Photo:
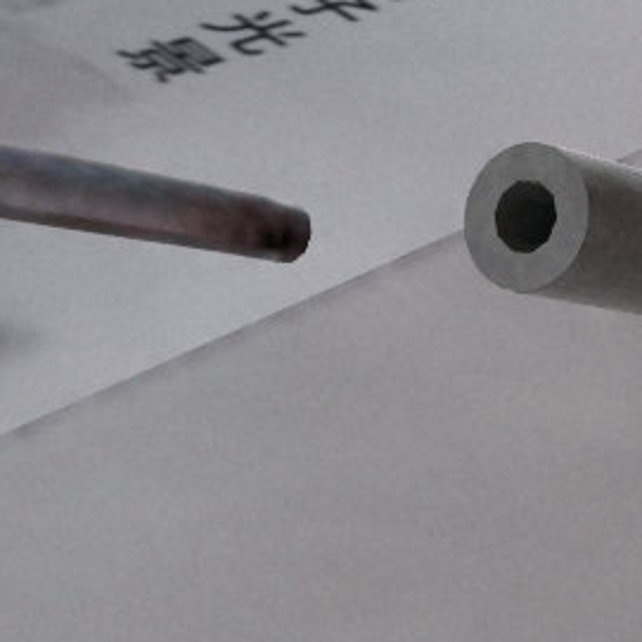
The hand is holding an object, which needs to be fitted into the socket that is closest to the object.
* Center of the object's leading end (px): (288, 233)
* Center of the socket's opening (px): (525, 216)
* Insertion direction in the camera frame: [0.49, 0.14, 0.86]
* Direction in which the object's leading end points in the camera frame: [0.48, 0.14, 0.87]
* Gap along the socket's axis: 25 mm
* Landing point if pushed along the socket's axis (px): (480, 270)
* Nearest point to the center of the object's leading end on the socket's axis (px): (337, 172)
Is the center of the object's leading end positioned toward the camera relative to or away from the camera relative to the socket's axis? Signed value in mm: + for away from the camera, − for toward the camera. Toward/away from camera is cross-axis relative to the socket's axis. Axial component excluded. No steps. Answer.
+3
